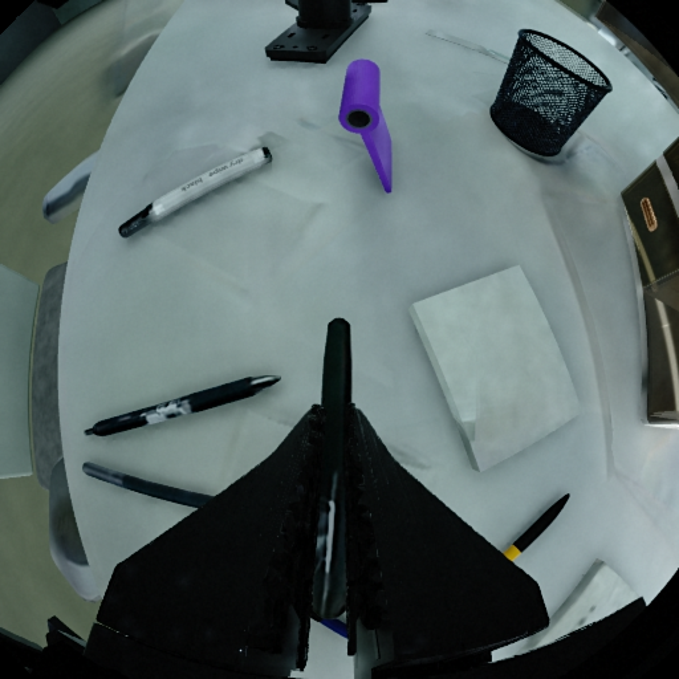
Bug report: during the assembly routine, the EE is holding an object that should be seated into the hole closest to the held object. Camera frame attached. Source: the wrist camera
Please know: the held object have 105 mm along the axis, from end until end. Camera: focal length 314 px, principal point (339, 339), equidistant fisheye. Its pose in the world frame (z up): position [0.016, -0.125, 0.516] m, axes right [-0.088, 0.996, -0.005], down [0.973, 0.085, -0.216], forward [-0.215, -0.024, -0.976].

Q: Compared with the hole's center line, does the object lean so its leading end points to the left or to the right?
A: Left
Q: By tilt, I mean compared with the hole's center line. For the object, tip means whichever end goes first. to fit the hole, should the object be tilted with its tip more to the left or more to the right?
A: right
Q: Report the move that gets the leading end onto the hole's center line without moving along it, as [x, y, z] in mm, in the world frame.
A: [0.0, 0.5, 3.2]
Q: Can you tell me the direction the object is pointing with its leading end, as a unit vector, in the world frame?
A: [-0.98, -0.06, -0.16]
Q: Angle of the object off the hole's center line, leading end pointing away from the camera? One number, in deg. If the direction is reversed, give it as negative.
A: 9
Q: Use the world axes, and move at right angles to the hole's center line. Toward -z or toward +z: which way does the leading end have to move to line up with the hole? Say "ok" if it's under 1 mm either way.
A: +z
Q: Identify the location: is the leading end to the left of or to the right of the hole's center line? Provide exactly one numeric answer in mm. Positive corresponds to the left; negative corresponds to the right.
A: 0.4
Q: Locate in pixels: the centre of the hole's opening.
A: (358, 119)
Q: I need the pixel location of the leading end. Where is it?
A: (339, 319)
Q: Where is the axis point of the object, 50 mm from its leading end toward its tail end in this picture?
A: (335, 462)
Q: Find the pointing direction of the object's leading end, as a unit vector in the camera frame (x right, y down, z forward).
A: [0.02, -0.93, 0.37]
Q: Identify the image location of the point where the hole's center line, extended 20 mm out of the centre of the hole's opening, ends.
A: (356, 143)
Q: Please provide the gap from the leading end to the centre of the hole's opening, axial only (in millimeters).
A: 108.3 mm
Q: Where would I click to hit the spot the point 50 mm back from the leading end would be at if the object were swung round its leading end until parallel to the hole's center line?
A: (326, 459)
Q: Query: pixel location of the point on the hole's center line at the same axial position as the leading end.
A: (340, 317)
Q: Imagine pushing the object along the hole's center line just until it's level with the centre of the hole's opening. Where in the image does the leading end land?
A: (357, 123)
